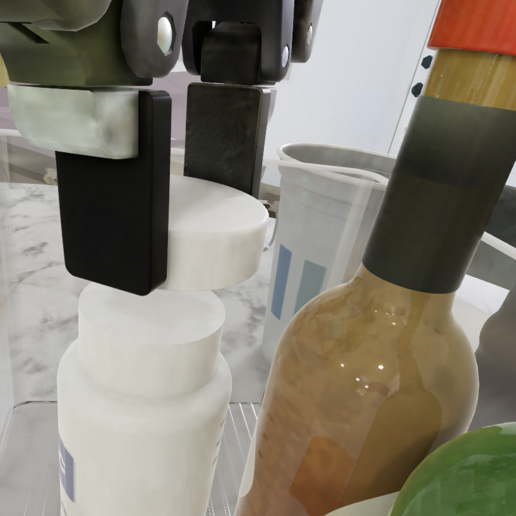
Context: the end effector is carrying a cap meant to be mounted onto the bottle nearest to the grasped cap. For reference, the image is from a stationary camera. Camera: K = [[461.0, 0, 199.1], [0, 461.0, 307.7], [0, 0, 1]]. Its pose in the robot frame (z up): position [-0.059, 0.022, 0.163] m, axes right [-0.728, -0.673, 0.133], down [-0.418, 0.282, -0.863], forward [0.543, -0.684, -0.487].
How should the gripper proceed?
Move the cap 2.8 mm left and 1.6 mm farther from the camera. Then guide it straight on.
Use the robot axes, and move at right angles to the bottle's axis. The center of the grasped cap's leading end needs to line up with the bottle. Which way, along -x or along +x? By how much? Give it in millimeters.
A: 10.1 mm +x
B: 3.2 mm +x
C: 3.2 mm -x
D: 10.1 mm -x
B
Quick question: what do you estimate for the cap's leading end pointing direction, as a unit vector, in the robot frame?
[0.00, -0.01, -1.00]
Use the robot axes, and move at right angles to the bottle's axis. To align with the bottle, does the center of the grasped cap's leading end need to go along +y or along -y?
+y
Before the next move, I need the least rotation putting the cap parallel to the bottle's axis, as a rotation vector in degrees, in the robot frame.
[0, 0, 0]
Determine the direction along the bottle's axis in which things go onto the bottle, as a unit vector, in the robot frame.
[0.00, 0.00, -1.00]
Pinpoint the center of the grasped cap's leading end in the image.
(170, 249)
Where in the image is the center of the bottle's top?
(154, 302)
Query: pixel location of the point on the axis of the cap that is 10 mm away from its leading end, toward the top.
(174, 212)
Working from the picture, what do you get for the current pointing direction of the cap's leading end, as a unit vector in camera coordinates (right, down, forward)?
[-0.13, 0.86, 0.49]
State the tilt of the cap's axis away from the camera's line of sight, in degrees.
67
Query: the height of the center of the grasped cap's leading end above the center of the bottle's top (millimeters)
17.0
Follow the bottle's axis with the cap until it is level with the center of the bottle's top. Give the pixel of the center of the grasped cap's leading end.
(163, 306)
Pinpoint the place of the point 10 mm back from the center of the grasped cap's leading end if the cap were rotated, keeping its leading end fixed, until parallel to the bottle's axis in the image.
(174, 212)
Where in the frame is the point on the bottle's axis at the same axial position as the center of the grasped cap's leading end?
(159, 245)
